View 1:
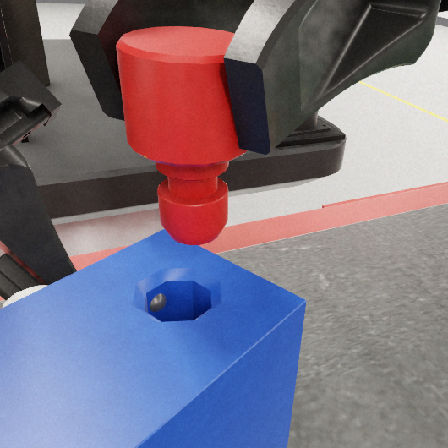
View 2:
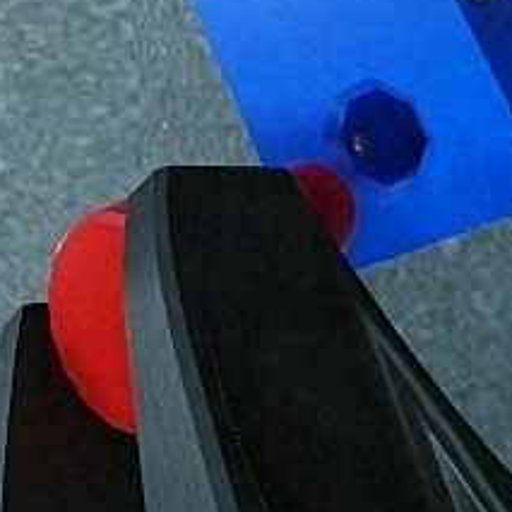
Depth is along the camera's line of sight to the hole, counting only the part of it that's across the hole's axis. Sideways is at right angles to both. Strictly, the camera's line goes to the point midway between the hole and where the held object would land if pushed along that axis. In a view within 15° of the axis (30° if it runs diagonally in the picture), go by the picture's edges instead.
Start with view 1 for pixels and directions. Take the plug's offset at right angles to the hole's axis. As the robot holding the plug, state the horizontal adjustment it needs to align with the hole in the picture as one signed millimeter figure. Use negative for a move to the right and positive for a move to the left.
+5 mm

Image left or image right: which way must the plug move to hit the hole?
Image left

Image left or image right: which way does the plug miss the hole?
Image right

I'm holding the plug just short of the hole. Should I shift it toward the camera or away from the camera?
I should shift it toward the camera.

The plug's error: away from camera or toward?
Away from the camera.

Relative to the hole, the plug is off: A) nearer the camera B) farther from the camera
B

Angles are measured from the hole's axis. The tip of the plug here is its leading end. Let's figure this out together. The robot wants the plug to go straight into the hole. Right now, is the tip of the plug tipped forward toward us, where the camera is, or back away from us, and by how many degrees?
Back away from us, 2 degrees.
